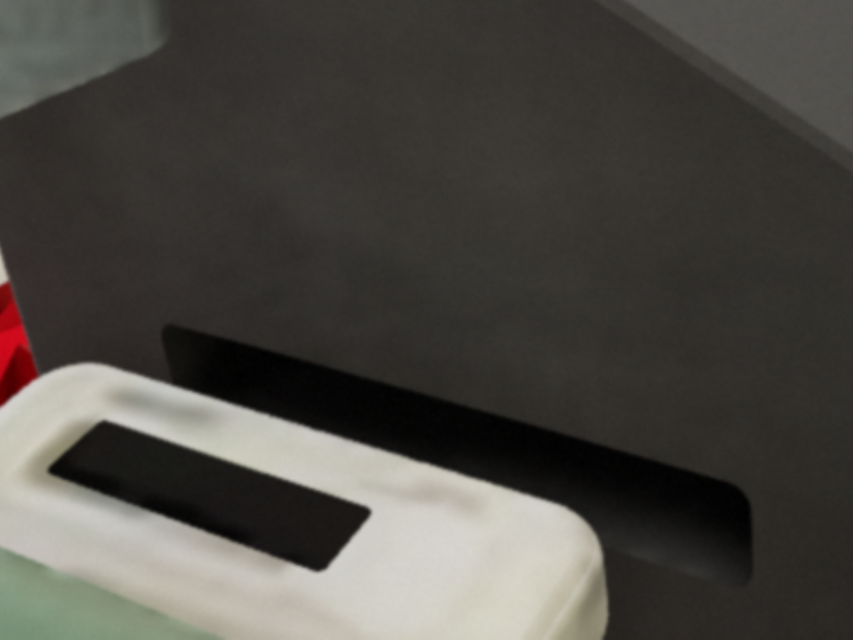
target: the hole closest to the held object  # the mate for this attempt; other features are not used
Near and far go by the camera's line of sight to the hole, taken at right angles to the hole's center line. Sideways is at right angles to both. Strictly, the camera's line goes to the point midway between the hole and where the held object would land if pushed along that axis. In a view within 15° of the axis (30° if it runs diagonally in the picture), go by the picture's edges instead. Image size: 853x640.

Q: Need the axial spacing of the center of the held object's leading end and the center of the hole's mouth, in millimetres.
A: 13.2 mm

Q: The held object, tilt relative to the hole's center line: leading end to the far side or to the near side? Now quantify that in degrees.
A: 0 degrees

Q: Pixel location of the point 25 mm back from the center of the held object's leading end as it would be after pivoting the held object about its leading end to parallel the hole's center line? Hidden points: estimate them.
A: (190, 610)

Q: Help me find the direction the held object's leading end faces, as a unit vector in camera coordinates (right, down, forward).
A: [0.52, -0.46, 0.72]

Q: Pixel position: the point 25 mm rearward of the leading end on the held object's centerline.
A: (187, 607)

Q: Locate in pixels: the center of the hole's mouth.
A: (427, 444)

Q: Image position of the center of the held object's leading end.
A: (321, 459)

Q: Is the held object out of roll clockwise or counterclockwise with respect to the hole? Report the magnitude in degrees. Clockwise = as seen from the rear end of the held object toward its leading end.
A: counterclockwise, 1 degree

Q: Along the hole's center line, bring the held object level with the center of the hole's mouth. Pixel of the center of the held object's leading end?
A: (380, 391)

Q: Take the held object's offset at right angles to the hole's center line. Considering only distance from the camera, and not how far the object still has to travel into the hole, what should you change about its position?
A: Move it farther from the camera

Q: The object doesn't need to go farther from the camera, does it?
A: Yes, it does.

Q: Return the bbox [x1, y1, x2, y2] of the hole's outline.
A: [156, 318, 753, 594]

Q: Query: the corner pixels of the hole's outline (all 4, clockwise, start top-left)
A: (156, 318), (751, 486), (753, 594), (180, 411)

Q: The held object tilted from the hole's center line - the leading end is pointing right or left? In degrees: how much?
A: right, 1 degree
